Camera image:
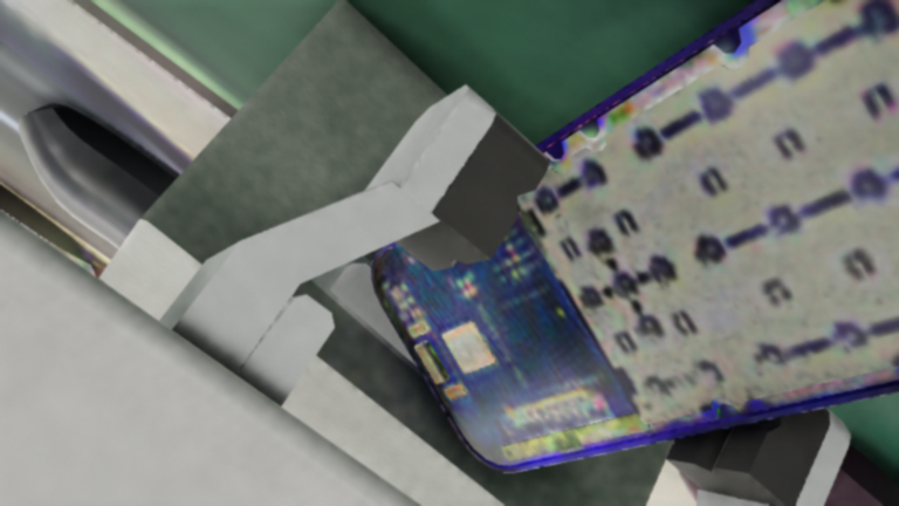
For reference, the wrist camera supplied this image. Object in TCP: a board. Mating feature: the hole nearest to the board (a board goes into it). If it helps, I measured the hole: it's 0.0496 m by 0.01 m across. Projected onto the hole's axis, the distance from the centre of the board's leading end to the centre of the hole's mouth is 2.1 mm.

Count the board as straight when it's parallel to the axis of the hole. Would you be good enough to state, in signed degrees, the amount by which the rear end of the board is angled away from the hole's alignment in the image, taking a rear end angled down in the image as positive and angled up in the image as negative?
-5°
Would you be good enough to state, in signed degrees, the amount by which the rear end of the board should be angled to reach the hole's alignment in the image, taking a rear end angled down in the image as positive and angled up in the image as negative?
+5°
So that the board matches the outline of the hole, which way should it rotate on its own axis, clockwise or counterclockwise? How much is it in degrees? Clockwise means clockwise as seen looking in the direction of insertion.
23° counterclockwise
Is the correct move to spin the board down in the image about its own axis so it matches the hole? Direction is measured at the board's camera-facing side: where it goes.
Yes
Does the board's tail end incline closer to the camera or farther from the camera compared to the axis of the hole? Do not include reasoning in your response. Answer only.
Farther
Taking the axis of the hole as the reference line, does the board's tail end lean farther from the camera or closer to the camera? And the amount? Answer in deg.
7° farther
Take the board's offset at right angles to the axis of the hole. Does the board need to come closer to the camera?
No.
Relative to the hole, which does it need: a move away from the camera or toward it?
away
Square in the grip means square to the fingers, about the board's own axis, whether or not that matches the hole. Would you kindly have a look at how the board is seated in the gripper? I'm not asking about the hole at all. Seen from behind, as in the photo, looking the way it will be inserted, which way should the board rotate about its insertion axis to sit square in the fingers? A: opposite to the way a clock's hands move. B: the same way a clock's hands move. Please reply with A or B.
A
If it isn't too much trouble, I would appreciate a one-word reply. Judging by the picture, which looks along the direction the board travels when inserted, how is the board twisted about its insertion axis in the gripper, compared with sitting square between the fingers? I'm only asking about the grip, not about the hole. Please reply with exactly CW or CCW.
CW
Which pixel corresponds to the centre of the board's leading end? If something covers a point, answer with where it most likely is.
[432, 363]
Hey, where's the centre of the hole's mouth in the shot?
[435, 351]
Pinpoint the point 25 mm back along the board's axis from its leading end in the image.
[509, 331]
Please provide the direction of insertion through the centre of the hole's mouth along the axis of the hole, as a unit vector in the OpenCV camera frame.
[-0.48, 0.23, 0.85]
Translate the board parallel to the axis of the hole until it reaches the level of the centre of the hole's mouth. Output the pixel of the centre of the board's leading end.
[427, 364]
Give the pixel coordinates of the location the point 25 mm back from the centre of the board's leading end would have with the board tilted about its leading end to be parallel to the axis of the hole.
[500, 346]
